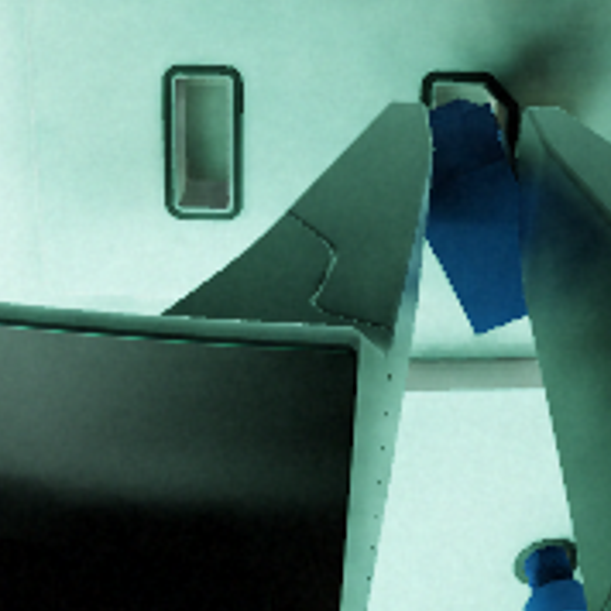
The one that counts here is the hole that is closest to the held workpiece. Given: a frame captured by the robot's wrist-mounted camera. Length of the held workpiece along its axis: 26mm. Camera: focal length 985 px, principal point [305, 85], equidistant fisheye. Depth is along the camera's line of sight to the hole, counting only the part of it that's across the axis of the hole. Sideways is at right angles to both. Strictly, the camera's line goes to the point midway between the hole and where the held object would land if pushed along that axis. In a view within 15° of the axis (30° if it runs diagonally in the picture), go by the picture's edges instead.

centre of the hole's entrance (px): [466, 148]
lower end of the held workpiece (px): [470, 152]
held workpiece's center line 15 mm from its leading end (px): [481, 204]
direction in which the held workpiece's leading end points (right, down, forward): [0.06, -0.37, 0.93]
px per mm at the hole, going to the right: 7.0
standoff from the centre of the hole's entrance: 2.9 mm
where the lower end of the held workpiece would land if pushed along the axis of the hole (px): [466, 145]
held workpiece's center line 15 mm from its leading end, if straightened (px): [489, 194]

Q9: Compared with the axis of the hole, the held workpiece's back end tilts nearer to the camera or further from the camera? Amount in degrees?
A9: further, 3.5°

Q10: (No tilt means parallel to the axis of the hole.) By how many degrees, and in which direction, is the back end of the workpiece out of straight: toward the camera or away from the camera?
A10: 3.5°, away from the camera

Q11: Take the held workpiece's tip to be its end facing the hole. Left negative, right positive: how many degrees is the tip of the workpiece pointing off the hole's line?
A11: 5.9°

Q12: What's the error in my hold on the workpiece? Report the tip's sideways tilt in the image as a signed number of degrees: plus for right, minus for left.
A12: 5.9°
